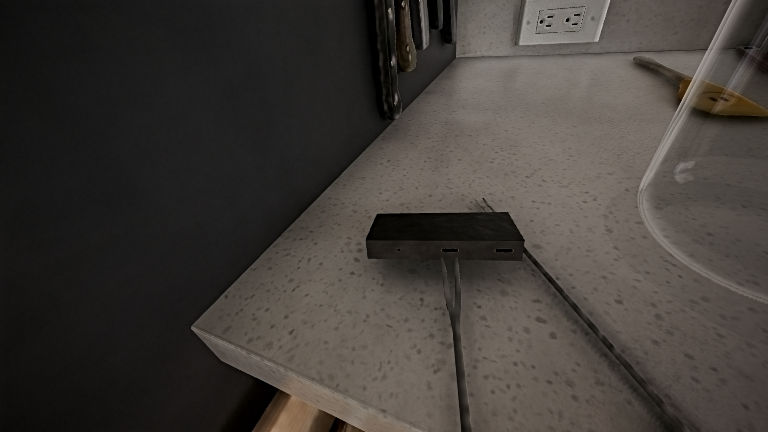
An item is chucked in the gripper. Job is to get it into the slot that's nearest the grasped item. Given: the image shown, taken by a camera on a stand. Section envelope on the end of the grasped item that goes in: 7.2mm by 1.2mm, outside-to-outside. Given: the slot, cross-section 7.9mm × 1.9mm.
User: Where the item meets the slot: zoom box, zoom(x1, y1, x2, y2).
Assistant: zoom(400, 200, 520, 320)
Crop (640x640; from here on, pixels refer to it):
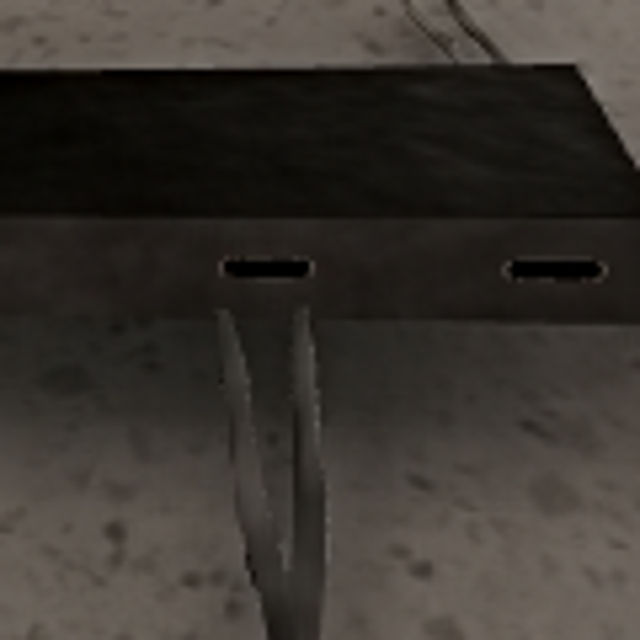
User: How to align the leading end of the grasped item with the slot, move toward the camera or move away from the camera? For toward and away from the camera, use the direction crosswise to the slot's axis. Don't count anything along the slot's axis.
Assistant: away
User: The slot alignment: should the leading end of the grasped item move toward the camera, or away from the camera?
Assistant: away
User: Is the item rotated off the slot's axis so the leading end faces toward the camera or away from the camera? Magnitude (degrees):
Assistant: toward, 10°
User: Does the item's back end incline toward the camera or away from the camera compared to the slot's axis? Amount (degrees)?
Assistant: away, 10°
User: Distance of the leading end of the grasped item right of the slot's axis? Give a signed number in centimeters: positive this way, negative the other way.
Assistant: -0.07
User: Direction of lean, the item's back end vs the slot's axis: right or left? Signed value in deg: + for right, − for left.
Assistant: 0
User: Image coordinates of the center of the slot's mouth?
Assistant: (266, 268)
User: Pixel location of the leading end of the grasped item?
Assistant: (261, 311)
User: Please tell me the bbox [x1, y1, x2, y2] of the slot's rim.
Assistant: [222, 258, 310, 277]
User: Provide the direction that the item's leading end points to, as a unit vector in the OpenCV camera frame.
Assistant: [0.12, -0.55, 0.83]
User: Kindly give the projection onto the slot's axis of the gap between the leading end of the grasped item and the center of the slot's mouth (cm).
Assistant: 1.82 cm
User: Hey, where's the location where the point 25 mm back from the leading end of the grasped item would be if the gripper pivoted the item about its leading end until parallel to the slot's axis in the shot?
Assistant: (281, 513)
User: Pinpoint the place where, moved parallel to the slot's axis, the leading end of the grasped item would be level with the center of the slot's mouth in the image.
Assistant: (251, 204)
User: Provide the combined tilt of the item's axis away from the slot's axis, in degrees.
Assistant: 10°
